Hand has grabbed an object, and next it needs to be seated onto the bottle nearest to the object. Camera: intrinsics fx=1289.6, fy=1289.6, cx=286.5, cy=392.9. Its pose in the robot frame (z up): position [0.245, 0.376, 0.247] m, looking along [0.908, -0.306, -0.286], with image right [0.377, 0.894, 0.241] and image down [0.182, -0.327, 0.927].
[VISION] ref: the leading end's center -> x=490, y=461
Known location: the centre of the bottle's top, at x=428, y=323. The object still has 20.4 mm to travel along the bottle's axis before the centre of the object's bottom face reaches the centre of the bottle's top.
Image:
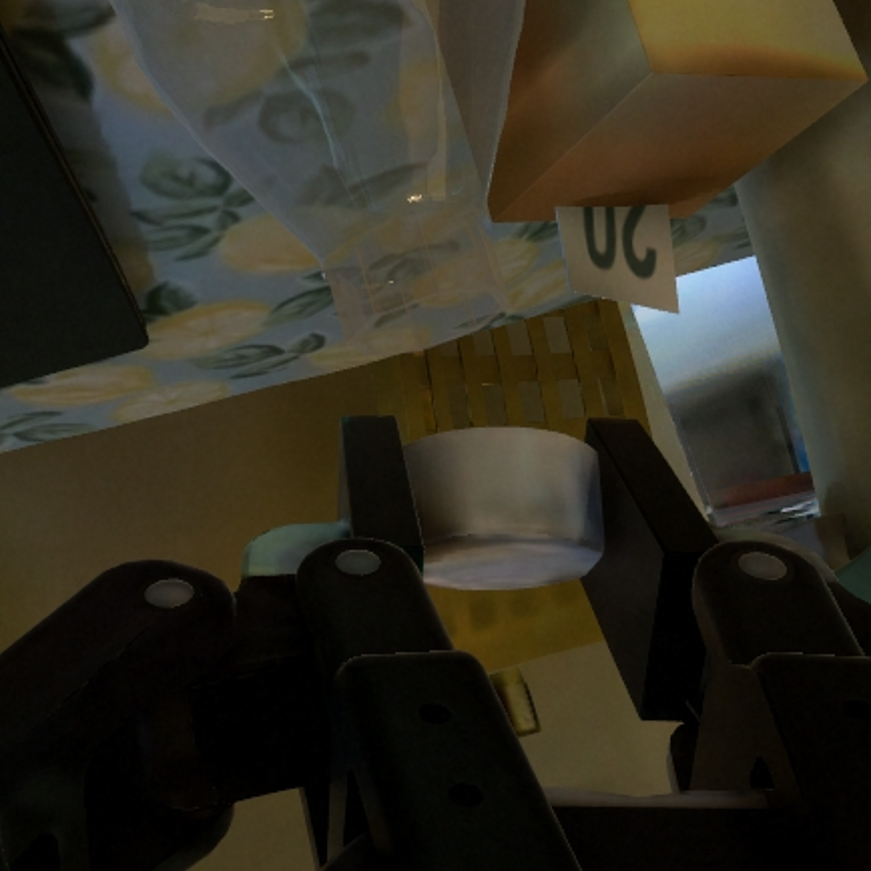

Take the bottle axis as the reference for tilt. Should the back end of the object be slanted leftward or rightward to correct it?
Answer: It should be slanted rightward.

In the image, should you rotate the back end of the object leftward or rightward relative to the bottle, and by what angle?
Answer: Rightward, 13°

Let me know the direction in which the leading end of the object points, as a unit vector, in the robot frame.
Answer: [0.18, 0.20, -0.96]

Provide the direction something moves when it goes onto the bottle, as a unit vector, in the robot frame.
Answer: [0.00, 0.00, -1.00]

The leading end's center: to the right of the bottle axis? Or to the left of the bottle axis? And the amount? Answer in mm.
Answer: right, 2.5 mm

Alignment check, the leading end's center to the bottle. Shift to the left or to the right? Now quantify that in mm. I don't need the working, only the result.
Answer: left, 2.5 mm

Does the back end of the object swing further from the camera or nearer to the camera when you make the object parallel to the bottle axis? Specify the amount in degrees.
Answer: further, 8 deg
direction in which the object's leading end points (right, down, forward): [0.01, -0.93, 0.38]
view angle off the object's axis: 71 deg
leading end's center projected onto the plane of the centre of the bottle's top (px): x=446, y=318
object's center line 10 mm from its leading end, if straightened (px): x=512, y=534
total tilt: 15 deg
